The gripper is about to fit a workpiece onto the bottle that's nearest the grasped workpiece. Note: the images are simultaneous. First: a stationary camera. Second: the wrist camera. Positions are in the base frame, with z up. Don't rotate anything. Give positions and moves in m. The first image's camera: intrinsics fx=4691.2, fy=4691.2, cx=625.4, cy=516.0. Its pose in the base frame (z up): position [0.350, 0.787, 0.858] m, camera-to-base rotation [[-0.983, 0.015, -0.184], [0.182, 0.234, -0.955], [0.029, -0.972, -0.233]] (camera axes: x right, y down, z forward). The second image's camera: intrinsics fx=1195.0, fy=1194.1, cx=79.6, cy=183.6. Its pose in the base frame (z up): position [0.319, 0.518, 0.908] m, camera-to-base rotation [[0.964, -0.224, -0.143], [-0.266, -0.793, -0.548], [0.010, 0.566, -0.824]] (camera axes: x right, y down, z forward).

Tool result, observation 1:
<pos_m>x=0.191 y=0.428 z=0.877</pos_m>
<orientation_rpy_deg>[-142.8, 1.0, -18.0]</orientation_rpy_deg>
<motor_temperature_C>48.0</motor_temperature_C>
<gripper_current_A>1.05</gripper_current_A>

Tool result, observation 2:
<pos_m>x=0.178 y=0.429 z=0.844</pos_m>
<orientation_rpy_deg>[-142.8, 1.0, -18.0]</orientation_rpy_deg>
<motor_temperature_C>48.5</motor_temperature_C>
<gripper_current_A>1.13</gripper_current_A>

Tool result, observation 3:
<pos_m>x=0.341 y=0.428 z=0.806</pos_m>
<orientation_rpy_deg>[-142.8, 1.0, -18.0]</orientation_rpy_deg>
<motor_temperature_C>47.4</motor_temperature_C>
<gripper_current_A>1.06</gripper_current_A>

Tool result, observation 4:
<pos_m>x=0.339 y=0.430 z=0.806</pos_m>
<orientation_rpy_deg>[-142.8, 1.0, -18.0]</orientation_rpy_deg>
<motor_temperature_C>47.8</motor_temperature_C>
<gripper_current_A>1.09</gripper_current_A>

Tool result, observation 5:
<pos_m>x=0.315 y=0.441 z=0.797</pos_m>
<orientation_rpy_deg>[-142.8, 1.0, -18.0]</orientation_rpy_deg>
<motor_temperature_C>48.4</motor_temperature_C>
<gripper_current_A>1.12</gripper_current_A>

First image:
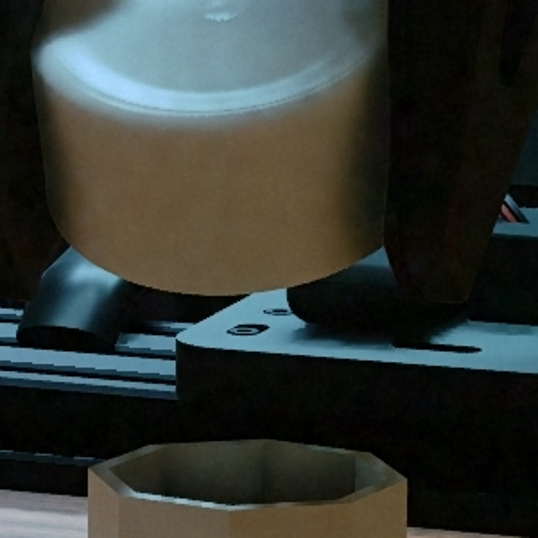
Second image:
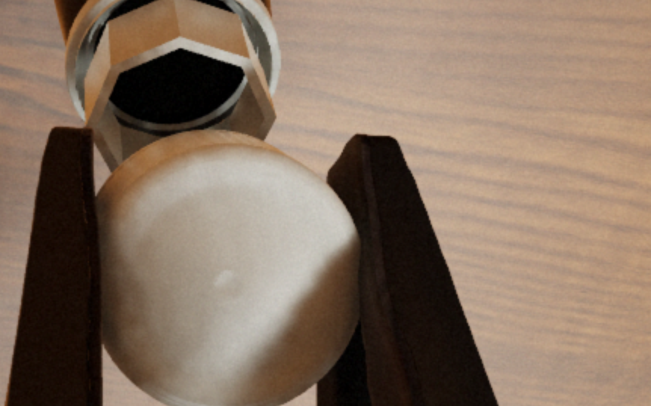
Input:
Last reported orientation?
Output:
[-142.8, 1.0, -18.0]

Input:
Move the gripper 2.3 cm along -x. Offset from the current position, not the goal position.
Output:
x=-0.023 y=0.000 z=0.000

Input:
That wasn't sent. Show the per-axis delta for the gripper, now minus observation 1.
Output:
x=0.124 y=0.013 z=-0.080
